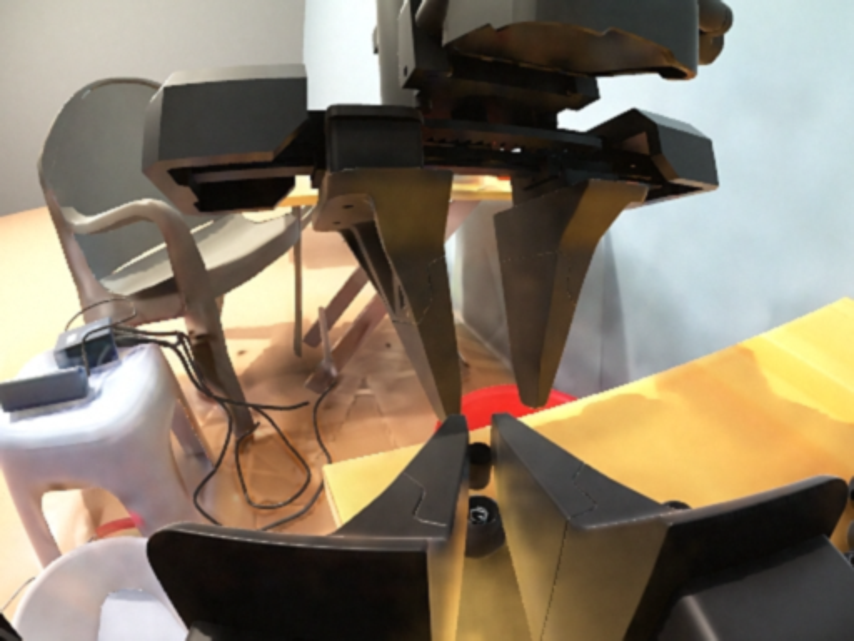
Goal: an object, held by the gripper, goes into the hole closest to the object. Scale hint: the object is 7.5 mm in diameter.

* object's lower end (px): (476, 479)
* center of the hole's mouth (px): (479, 510)
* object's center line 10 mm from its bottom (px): (477, 458)
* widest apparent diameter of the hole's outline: 35 px
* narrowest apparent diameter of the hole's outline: 26 px
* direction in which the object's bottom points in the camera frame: [0.04, 0.79, 0.61]
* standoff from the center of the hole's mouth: 2.5 mm
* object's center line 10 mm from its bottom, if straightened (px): (480, 452)
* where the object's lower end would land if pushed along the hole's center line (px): (475, 485)
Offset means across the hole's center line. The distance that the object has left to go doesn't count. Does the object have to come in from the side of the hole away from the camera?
Yes
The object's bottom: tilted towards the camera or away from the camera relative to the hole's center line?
away
